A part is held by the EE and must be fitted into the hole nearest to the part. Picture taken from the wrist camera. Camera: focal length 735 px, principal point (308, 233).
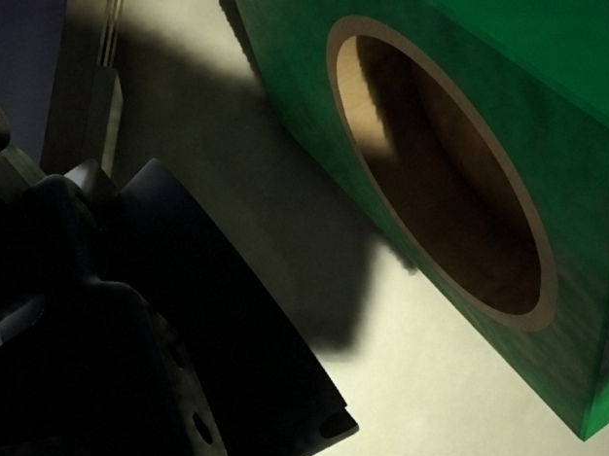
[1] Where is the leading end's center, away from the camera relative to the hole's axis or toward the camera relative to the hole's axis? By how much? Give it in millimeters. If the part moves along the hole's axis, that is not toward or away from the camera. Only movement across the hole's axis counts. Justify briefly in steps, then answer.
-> Leading end at (253, 295), hole at (428, 180)
Gap along the axis ≈ 41.1 mm
Pushed straight in, it lands at (429, 179)
Its miss has a component of 1.3 px toward the camera
Scale that way ≈ 1.73 px/mm
Offset = 1.3 / 1.73 = 0.8 mm
Answer: Toward, 0.8 mm
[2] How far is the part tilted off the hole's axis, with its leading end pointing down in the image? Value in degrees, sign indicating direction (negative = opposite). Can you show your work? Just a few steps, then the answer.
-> Leading end at (253, 295)
10 mm back along its center line: (210, 327)
If it were straight, that would be at (208, 324)
The difference has a component of 3.7 px down in the image
At about 5.41 px/mm, that's 3.7 / 5.41 = 0.7 mm
Its rear end leans asin(0.7 / 10) = 4° that way, so its leading end points up in the image
Answer: -4
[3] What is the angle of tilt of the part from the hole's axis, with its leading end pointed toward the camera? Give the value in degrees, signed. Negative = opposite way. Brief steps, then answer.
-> If it were straight, the part would be seen about 87° from end-on
It's seen about 86° from end-on
Its rear end leans 87 - 86 = 1° toward the camera, so its leading end points away from the camera
Answer: -1
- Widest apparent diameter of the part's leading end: 341 px
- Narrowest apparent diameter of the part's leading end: 23 px
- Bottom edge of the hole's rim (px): (517, 315)
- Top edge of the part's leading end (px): (153, 162)
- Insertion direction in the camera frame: [0.83, -0.54, 0.17]
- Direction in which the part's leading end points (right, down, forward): [0.79, -0.59, 0.17]
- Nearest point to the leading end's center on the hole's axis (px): (253, 295)
